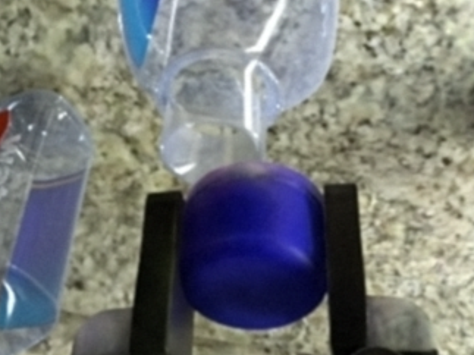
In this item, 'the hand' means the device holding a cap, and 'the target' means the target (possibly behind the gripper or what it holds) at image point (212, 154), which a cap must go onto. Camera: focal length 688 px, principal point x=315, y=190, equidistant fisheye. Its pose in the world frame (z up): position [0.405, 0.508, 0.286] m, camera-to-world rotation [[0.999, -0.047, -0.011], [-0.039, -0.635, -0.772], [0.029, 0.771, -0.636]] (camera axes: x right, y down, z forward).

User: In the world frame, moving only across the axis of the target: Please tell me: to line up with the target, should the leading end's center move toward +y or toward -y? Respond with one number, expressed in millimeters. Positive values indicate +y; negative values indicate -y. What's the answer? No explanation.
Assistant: -1
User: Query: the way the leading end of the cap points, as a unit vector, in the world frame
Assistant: [0.00, -0.10, -1.00]
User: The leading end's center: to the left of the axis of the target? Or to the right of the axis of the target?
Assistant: Right
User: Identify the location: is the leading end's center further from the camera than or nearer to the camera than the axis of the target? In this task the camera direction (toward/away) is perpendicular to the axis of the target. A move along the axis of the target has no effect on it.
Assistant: Nearer
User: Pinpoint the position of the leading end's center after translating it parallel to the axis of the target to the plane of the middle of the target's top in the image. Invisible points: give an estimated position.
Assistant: x=257, y=149
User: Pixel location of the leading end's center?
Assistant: x=255, y=213
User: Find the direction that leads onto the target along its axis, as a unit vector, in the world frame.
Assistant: [0.00, 0.00, -1.00]
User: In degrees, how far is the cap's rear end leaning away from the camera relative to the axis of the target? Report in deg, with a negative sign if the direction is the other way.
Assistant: -6
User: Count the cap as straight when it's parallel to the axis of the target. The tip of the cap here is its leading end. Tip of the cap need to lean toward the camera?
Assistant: Yes
